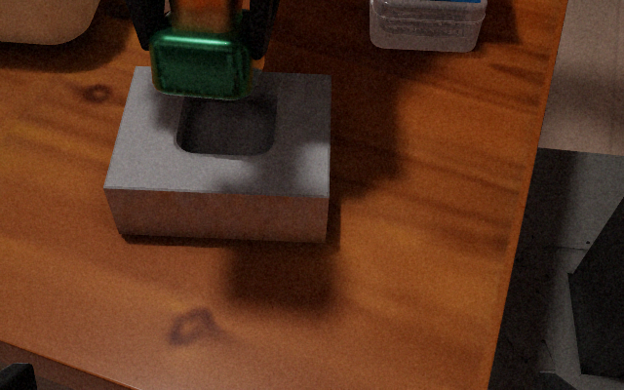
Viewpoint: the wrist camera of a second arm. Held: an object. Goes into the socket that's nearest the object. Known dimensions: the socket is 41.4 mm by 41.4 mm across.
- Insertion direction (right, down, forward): [-0.03, 0.60, 0.80]
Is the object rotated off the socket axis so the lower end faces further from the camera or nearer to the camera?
Nearer
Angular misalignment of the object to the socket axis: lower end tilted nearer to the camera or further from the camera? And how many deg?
18.5 degrees nearer
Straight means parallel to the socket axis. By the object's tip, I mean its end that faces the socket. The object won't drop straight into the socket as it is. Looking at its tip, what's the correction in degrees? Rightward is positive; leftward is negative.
+3.2°
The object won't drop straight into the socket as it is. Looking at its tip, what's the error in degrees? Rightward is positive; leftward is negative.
-3.2°
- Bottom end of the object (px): (210, 78)
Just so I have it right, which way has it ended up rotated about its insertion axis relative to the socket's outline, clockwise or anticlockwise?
Clockwise
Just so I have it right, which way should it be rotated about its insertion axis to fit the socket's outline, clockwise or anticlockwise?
Anticlockwise
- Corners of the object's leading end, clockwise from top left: (177, 55), (266, 62), (248, 104), (148, 94)
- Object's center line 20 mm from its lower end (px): (208, 31)
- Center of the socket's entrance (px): (228, 118)
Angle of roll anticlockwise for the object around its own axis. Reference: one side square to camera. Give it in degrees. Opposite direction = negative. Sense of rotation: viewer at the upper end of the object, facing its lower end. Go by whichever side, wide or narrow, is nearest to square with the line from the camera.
-15.4
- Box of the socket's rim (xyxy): [173, 82, 278, 156]
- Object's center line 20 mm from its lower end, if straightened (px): (206, 39)
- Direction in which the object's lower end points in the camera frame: [-0.04, 0.82, 0.57]
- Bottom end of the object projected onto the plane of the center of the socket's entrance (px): (215, 117)
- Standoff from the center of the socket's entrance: 23.4 mm
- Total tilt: 18.8 degrees
